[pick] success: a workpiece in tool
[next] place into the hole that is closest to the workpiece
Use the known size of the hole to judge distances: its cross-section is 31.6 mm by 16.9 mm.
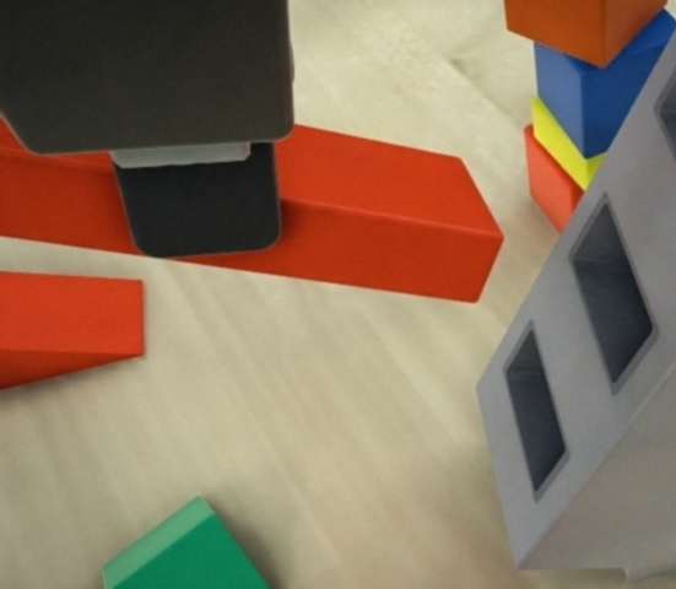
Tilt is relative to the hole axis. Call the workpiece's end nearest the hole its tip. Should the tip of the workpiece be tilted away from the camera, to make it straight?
No
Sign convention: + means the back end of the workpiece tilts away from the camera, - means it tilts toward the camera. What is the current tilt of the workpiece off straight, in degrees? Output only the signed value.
-3
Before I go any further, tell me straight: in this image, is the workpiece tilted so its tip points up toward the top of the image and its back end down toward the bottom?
No
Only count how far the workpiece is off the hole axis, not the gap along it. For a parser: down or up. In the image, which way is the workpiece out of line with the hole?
up
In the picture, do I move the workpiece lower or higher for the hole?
Move it lower in the picture.
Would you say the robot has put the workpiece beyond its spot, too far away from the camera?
Yes
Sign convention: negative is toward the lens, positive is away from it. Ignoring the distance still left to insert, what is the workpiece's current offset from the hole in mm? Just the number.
5.4
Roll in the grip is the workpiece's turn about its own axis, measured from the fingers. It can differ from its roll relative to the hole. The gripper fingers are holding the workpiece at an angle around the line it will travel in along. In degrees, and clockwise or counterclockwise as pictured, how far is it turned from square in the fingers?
15 degrees, counterclockwise
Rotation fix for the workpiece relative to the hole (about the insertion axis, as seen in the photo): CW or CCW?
CW
